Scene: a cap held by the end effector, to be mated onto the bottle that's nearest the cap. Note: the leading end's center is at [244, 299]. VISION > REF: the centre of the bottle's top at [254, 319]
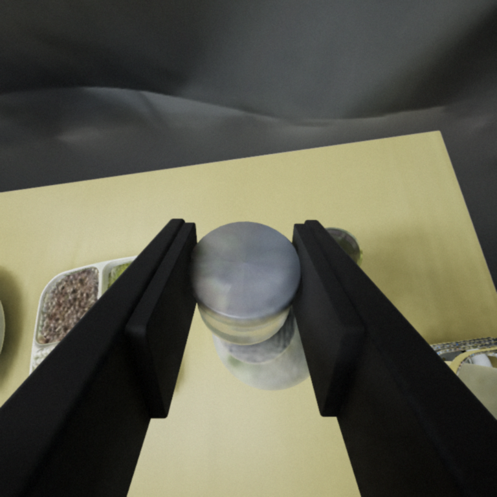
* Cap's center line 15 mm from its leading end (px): [244, 276]
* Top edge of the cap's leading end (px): [244, 260]
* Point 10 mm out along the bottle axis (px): [250, 318]

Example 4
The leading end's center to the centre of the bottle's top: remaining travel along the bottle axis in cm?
Can't tell exactly from nearly end-on: probably 0.00 to 0.80 cm. A side view would help.
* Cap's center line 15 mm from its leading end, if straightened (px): [234, 292]
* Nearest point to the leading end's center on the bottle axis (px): [252, 319]
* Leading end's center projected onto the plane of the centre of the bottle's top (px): [247, 301]

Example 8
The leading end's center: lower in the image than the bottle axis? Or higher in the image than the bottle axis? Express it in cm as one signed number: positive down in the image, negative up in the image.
-0.62

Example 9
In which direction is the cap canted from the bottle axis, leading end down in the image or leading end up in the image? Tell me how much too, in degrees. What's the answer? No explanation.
16.2° down

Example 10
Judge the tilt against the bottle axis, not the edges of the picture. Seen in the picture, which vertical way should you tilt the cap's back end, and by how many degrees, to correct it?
Down, 16.2°

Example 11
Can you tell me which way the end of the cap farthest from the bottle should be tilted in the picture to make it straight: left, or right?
Left

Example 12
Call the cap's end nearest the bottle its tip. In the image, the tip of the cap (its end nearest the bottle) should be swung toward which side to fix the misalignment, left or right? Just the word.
right
